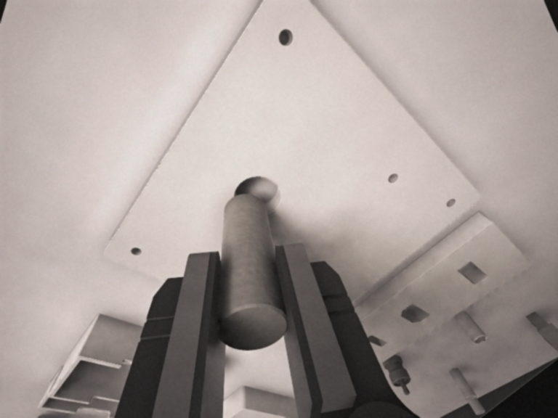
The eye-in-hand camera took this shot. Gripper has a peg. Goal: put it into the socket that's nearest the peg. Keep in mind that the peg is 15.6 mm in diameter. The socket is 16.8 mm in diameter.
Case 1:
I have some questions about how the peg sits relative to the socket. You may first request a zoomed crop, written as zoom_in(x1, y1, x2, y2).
zoom_in(130, 180, 350, 400)
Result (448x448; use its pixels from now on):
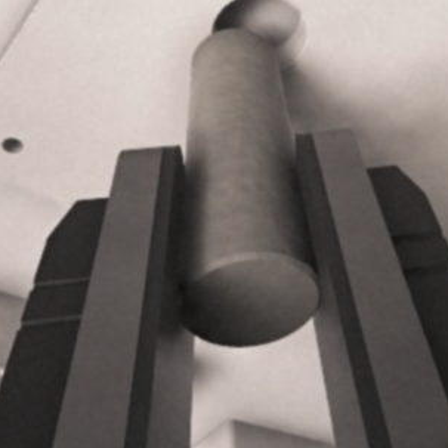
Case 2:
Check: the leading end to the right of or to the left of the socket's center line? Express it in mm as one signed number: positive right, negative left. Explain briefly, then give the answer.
Leading end at (234, 65), socket at (259, 36)
Gap along the axis ≈ 0.4 mm
Pushed straight in, it lands at (234, 63)
Its miss has a component of 27.3 px left
Scale that way ≈ 5.57 px/mm
Offset = 27.3 / 5.57 = 4.9 mm
Answer: -4.9
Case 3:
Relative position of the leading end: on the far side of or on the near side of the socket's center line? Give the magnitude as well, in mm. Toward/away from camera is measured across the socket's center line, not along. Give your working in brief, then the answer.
Leading end at (234, 65), socket at (259, 36)
Gap along the axis ≈ 0.4 mm
Pushed straight in, it lands at (234, 63)
Its miss has a component of 25.1 px to the far side
Scale that way ≈ 4.74 px/mm
Offset = 25.1 / 4.74 = 5.3 mm
Answer: far side, 5.3 mm
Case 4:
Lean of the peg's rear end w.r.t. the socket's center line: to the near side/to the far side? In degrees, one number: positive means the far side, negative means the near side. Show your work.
If it were straight, the peg would be seen about 33° from end-on
It's seen about 31° from end-on
Its rear end leans 33 - 31 = 2° to the near side, so its leading end points to the far side
Answer: -2
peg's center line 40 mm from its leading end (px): (246, 238)
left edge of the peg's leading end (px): (191, 68)
